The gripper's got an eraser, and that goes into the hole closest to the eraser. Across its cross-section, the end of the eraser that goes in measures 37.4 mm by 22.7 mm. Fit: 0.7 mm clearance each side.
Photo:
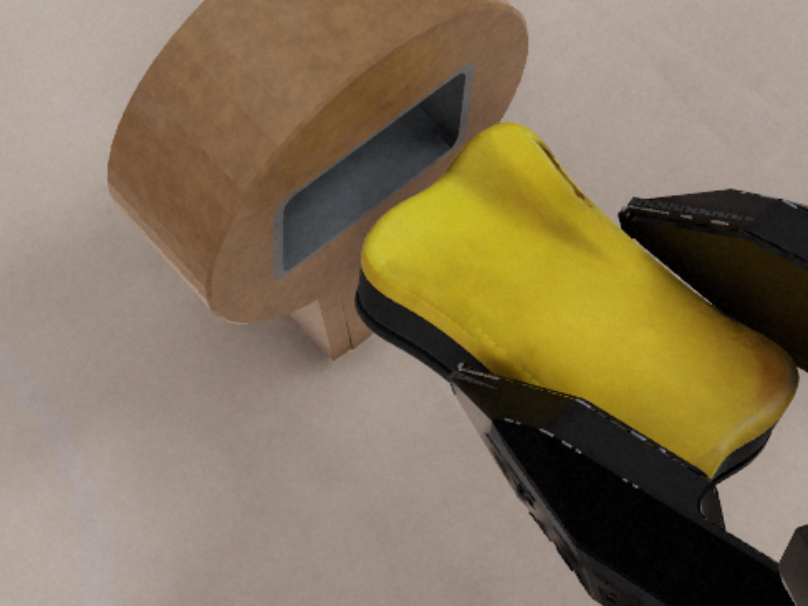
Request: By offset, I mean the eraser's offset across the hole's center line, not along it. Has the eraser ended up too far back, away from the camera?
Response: Yes
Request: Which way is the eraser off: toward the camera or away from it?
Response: Away from the camera, 4 mm.
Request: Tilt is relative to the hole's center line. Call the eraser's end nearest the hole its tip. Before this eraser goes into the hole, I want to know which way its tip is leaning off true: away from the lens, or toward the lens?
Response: Toward the lens
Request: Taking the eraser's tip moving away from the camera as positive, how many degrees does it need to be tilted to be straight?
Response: 2.3°
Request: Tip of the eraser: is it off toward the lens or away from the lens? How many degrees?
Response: Toward the lens, 2.3°
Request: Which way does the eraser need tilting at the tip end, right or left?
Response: Right
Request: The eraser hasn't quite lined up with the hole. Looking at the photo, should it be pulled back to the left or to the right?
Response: It should be pulled back to the left.
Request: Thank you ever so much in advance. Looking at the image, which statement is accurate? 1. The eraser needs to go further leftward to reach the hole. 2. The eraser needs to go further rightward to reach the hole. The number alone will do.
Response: 1
